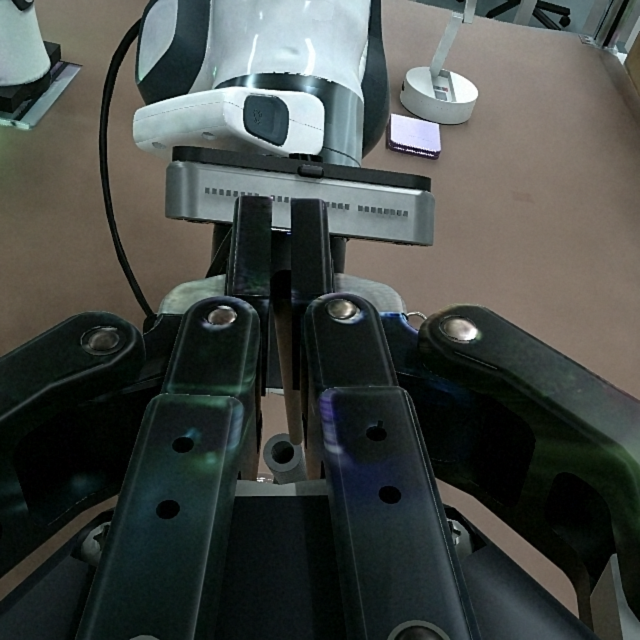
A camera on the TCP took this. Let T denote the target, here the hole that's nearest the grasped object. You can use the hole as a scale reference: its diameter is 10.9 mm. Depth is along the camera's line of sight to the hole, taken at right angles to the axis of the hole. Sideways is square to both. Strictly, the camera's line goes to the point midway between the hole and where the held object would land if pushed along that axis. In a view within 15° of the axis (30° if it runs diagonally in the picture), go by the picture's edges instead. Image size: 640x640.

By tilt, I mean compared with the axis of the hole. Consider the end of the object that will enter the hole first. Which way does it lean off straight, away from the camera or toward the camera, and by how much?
Away from the camera, 8.0°
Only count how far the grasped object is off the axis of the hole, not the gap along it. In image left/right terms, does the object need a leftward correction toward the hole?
Yes
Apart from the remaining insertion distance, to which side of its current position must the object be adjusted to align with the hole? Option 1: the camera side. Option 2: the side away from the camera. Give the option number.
2
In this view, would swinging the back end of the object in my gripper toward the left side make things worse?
No
